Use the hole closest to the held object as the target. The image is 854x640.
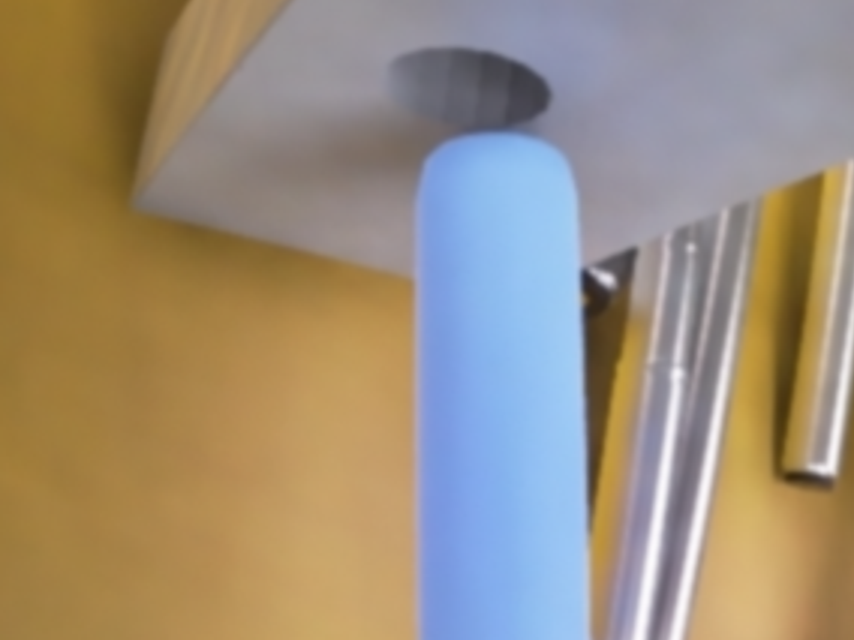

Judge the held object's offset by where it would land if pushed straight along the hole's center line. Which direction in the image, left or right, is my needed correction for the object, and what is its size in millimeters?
Left, 3.1 mm
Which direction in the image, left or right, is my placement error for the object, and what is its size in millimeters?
Right, 3.1 mm
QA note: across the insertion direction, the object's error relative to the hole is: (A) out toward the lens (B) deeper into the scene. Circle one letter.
B
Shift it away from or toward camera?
Toward
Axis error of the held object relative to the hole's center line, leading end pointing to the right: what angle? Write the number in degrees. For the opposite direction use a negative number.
-7
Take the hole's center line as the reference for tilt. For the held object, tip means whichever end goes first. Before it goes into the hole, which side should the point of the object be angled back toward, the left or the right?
It should be angled back toward the right.
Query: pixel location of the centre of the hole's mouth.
(465, 89)
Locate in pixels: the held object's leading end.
(495, 159)
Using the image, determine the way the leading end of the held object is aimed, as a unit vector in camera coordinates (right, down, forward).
[-0.01, -1.00, 0.07]
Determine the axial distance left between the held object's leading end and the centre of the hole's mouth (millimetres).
4.0 mm
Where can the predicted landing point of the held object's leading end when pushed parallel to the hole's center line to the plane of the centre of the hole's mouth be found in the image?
(500, 117)
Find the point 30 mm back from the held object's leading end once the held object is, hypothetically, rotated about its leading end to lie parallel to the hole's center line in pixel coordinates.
(453, 521)
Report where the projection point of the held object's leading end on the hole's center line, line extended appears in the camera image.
(460, 132)
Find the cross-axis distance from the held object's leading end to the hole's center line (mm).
5.2 mm
